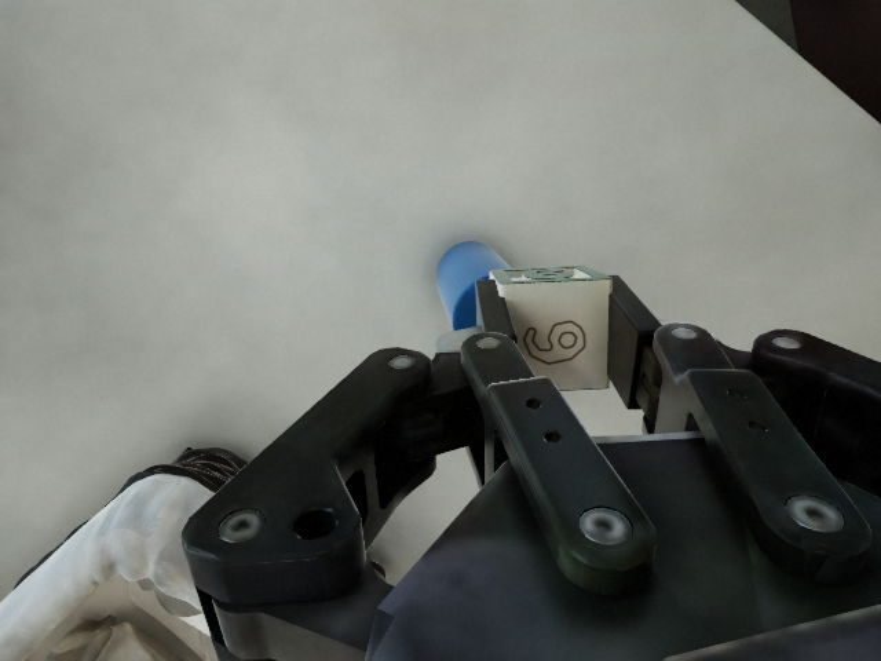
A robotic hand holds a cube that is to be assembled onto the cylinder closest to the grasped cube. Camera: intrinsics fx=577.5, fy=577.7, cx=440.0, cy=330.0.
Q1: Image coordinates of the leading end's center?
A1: [536, 314]
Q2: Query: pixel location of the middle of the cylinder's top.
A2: [496, 318]
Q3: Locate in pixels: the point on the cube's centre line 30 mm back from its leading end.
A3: [556, 337]
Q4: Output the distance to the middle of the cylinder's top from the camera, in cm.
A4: 18.8 cm
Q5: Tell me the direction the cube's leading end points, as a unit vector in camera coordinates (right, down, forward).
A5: [-0.01, -0.23, 0.97]
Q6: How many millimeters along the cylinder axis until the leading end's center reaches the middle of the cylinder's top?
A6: 6 mm
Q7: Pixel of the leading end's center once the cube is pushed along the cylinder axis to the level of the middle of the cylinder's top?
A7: [531, 309]
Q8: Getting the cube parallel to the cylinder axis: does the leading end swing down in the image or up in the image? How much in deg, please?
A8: Up, 6°
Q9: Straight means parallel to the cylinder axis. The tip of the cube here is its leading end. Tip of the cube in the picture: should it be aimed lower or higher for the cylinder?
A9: higher
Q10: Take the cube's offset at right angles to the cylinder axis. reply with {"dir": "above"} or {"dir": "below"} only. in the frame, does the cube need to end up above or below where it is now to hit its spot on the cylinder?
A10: {"dir": "below"}
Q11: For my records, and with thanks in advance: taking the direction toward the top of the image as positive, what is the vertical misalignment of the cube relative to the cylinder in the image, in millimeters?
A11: +3 mm
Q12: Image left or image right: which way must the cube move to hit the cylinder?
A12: Image left
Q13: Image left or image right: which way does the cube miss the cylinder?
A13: Image right
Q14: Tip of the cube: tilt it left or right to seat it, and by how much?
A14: Left by 5°
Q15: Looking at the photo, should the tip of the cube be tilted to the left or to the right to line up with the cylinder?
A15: To the left.
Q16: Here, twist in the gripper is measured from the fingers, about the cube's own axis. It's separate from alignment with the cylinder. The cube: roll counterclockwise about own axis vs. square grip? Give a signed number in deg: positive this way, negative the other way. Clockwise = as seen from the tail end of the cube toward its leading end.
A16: 0
